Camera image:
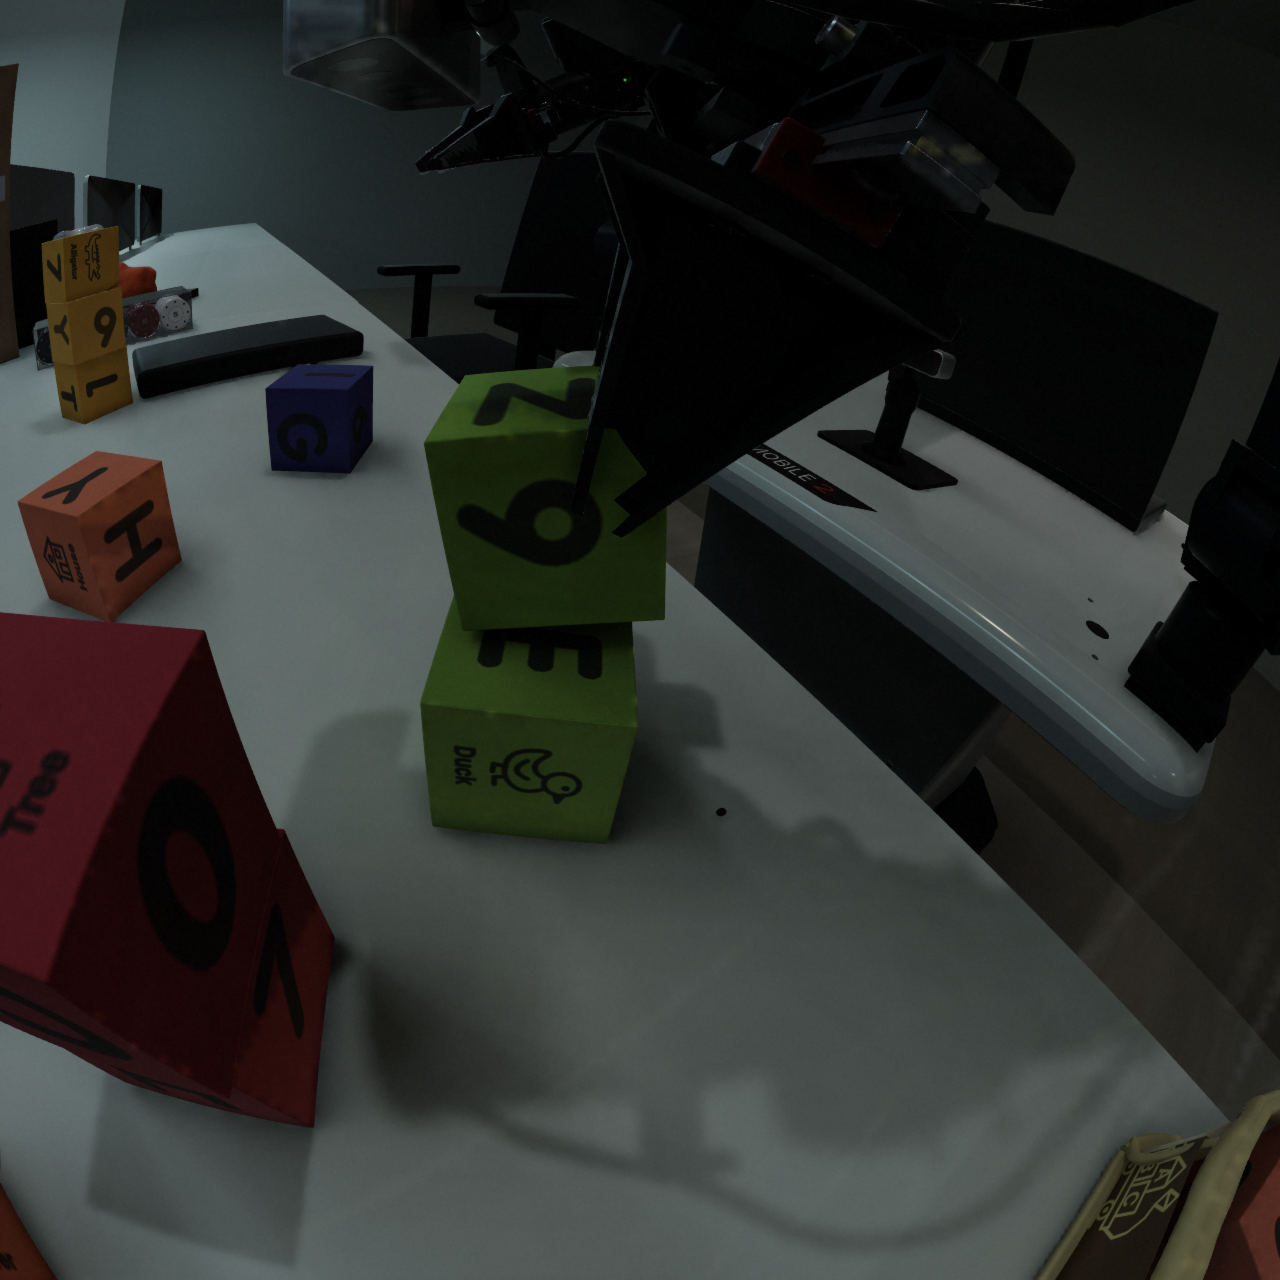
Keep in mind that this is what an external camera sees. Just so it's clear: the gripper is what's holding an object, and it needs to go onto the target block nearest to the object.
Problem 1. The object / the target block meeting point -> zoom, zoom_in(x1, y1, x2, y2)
zoom_in(260, 210, 830, 780)
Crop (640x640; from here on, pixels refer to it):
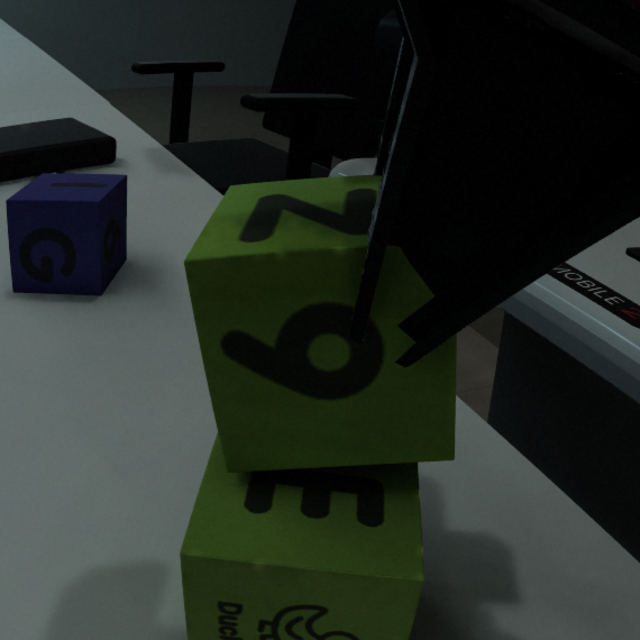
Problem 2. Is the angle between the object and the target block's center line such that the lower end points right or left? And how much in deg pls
right, 11°
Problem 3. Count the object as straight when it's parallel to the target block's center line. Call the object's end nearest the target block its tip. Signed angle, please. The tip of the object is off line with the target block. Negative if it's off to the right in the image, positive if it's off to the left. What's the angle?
-11°
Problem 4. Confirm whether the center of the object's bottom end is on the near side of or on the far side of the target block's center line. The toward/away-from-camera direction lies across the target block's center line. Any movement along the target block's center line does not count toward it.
far side
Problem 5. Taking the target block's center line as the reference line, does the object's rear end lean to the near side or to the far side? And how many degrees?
near side, 1°
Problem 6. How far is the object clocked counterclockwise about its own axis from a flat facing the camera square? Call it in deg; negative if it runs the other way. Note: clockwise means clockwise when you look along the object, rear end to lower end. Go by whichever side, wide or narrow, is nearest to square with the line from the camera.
-4
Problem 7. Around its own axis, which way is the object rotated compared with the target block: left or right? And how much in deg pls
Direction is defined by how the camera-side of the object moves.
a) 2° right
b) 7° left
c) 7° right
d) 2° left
a
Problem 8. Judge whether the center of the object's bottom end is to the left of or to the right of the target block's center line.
right
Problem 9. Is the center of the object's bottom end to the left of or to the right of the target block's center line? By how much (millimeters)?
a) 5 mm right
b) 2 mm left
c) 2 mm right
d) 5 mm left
a
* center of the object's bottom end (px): [342, 403]
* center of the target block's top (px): [311, 487]
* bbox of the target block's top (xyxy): [176, 413, 424, 581]
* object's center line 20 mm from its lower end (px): [335, 330]
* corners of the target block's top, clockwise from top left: [223, 413], [418, 438], [424, 581], [176, 552]
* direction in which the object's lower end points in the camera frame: [0.01, 0.77, 0.64]
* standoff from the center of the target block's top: 9 mm
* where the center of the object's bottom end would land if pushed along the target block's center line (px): [338, 433]
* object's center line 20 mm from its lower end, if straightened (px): [352, 330]
